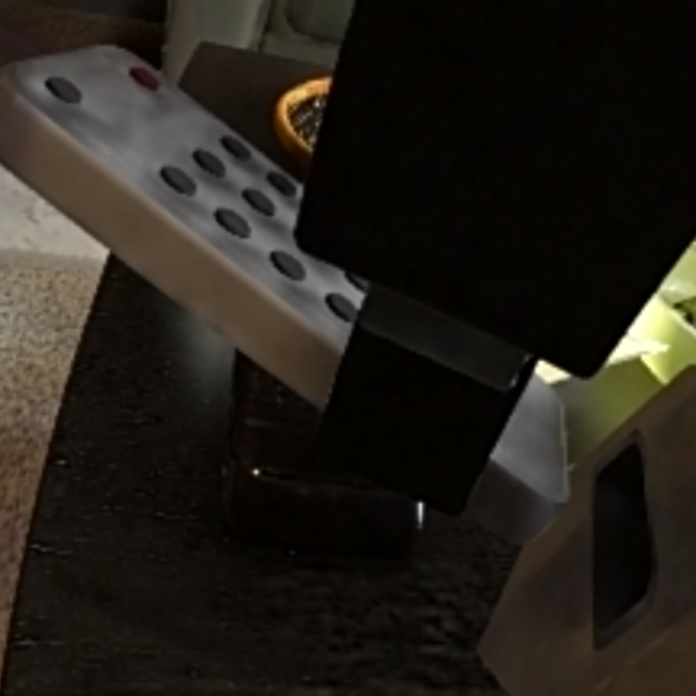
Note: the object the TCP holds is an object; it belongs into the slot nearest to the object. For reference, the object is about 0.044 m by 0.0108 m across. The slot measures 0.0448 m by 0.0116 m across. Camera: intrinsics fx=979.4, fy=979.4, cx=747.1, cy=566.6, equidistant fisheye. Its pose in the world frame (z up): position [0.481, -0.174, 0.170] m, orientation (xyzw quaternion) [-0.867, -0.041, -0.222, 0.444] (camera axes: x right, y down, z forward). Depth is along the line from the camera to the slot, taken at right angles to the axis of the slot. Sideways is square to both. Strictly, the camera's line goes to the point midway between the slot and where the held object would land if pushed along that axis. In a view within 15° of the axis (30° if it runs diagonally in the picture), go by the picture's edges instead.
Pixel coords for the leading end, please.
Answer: (550, 470)

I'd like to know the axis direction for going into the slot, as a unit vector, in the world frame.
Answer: [0.92, 0.00, -0.40]

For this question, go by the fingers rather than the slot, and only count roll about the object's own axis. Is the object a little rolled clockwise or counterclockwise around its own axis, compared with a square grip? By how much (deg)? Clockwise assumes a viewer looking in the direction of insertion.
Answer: counterclockwise, 14°

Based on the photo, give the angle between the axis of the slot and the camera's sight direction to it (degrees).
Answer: 66°

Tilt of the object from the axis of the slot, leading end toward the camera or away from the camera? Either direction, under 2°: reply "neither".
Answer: neither

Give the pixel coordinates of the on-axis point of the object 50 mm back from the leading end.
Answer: (293, 273)

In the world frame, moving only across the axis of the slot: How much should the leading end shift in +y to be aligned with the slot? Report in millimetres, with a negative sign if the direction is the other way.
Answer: -0.5

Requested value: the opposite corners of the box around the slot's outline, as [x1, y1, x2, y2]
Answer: [595, 442, 651, 628]

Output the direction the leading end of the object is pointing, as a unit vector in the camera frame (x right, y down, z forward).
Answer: [0.68, 0.53, 0.51]

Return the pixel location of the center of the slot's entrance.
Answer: (620, 524)

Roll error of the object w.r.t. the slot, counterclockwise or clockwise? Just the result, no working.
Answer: counterclockwise

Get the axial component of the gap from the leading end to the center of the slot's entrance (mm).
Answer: 15.0 mm

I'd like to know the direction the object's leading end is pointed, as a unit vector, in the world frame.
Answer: [0.93, -0.01, -0.37]

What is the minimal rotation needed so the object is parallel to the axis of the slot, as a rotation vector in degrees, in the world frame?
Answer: [0, 2, 1]

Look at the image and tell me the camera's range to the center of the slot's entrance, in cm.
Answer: 15.9 cm
